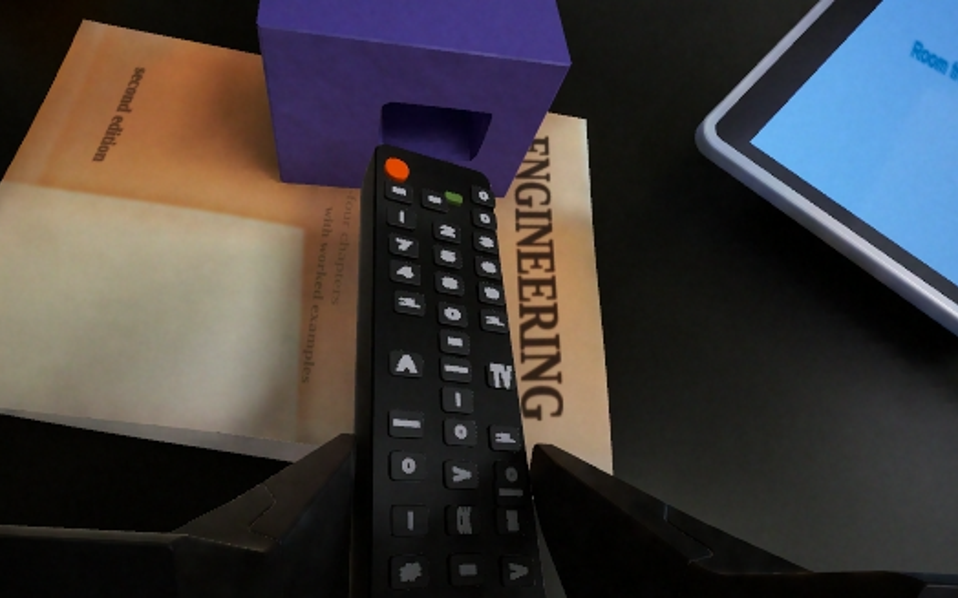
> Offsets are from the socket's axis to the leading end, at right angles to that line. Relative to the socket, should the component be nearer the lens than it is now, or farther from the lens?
Farther
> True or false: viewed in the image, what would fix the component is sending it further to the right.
True
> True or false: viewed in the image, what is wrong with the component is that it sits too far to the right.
False
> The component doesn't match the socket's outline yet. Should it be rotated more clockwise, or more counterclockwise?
It should be rotated more counterclockwise.
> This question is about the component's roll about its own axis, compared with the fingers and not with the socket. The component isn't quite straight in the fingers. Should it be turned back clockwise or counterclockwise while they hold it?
It should be turned back counterclockwise, 20.3 degrees.
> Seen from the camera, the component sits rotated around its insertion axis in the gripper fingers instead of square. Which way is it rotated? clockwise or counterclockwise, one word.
clockwise
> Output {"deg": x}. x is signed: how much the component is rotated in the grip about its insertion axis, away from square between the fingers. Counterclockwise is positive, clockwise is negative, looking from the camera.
{"deg": -20.3}
